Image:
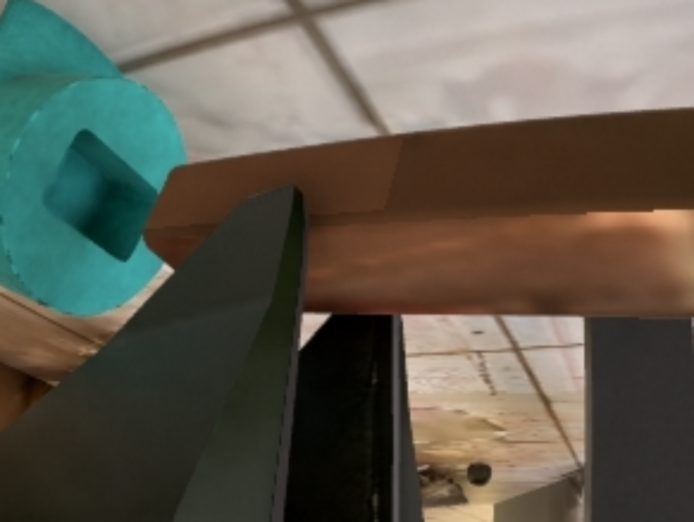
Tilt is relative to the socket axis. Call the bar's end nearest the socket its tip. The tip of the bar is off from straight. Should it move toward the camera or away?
toward
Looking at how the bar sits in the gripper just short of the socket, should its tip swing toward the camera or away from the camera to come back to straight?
Its tip should swing 2° toward the camera.
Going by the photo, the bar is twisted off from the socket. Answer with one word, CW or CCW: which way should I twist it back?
CCW
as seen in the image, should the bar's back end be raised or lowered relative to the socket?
it should be lowered.
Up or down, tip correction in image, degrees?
Up 13°
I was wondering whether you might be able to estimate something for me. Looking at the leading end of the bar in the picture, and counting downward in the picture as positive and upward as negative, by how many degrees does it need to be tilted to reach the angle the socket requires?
-13°
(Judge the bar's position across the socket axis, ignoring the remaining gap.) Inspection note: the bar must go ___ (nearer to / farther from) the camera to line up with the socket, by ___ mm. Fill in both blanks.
Nearer to, 5.5 mm
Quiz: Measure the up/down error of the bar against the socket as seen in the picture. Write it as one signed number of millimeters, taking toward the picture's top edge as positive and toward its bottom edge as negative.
-4.6 mm
